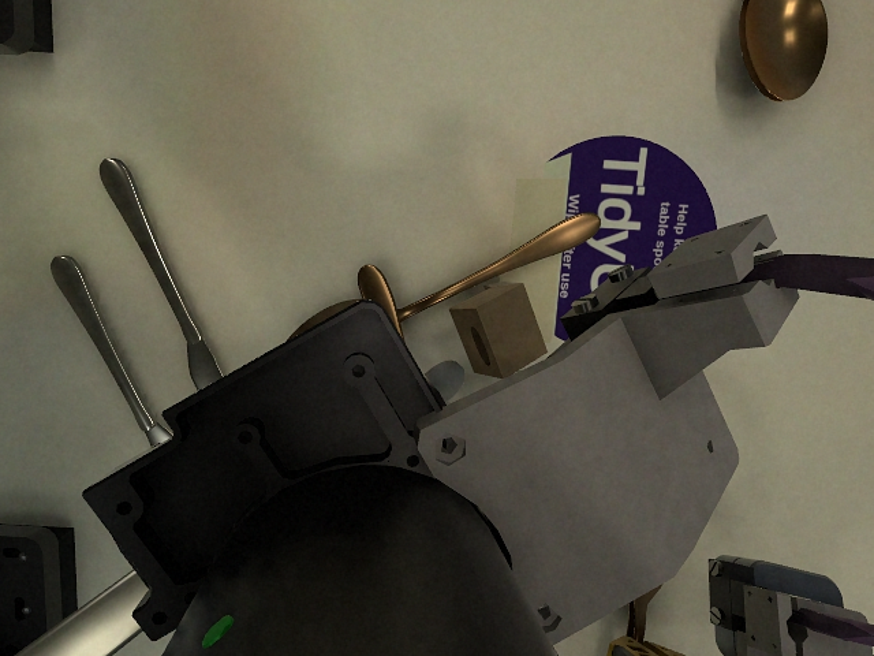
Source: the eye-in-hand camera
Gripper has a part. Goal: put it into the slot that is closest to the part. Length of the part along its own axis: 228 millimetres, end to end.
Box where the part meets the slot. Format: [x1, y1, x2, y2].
[410, 280, 550, 420]
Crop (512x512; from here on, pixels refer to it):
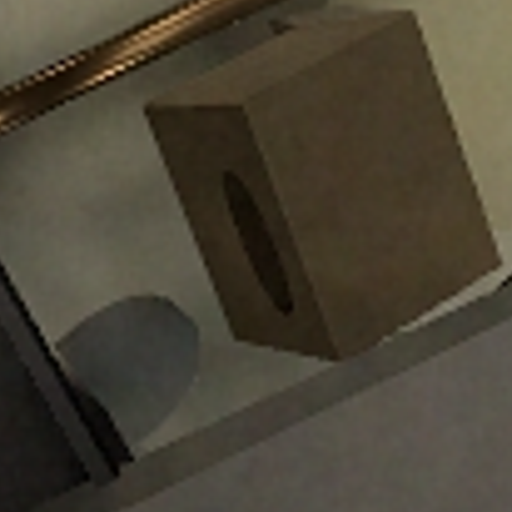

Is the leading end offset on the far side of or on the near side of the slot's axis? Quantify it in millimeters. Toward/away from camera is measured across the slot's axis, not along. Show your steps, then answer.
Leading end at (188, 323), slot at (257, 242)
Gap along the axis ≈ 9.5 mm
Pushed straight in, it lands at (246, 289)
Its miss has a component of 32.8 px to the far side
Scale that way ≈ 3.55 px/mm
Offset = 32.8 / 3.55 = 9.2 mm
Answer: 9.2 mm to the far side

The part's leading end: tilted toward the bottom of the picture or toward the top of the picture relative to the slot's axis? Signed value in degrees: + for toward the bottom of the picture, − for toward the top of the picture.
-6

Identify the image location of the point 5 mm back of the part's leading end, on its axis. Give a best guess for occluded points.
(159, 345)

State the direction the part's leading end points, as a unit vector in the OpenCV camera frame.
[0.75, -0.49, 0.45]

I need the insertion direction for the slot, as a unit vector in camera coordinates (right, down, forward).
[0.82, -0.42, 0.40]

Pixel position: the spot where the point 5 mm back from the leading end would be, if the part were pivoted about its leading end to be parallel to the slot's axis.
(157, 341)
